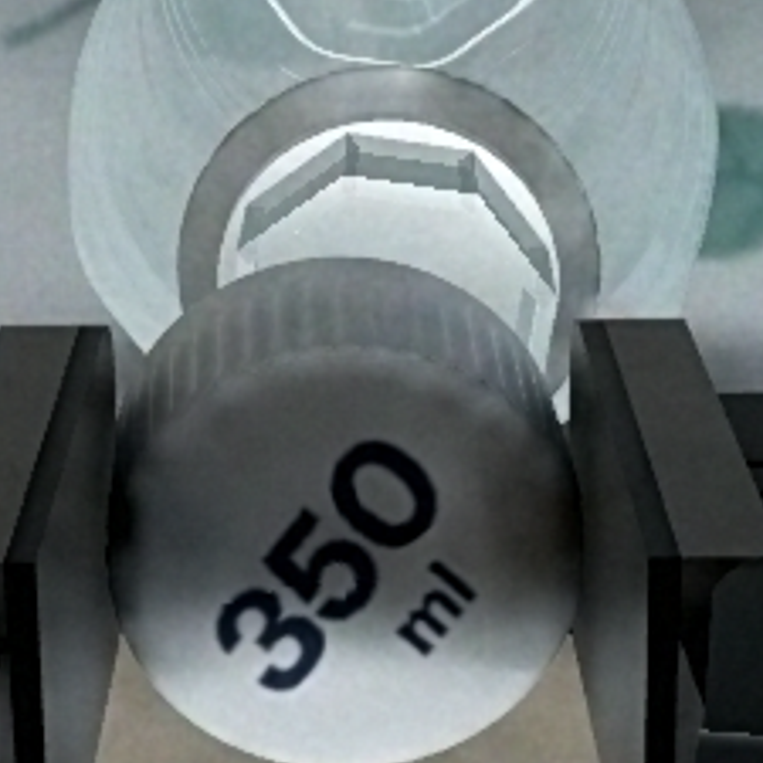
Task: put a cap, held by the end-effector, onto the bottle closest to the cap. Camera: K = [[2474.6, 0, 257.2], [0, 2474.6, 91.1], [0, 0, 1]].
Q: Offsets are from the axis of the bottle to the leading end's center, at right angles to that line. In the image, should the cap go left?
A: No
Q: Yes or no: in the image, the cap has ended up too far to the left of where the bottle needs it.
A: Yes
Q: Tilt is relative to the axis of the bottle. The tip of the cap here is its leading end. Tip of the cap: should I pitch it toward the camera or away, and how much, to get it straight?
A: Away, 4.3°
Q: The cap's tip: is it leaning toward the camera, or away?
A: toward
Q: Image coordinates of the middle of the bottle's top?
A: (386, 337)
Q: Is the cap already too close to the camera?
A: No
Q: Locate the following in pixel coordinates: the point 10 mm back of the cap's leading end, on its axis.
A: (344, 535)
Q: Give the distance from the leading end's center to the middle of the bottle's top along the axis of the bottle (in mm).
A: 13 mm
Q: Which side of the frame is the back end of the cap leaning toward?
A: Right
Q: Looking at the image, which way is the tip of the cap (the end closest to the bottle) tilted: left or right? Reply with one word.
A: left
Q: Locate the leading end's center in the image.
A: (336, 461)
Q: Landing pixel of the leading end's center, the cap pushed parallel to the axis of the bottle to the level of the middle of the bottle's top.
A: (341, 388)
